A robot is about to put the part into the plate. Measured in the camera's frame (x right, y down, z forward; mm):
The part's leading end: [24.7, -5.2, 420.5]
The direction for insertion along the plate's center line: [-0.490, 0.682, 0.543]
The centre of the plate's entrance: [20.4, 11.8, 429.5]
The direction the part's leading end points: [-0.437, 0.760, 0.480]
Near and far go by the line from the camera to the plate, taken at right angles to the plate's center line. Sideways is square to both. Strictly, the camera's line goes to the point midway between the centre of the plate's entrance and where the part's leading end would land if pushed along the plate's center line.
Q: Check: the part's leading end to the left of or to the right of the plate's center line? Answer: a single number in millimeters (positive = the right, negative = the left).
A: -6.4
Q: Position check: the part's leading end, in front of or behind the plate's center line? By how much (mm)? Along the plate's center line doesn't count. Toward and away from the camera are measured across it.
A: 0.9 mm behind
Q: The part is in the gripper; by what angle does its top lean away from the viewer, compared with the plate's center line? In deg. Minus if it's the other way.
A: 4
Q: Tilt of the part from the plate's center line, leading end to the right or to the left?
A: right
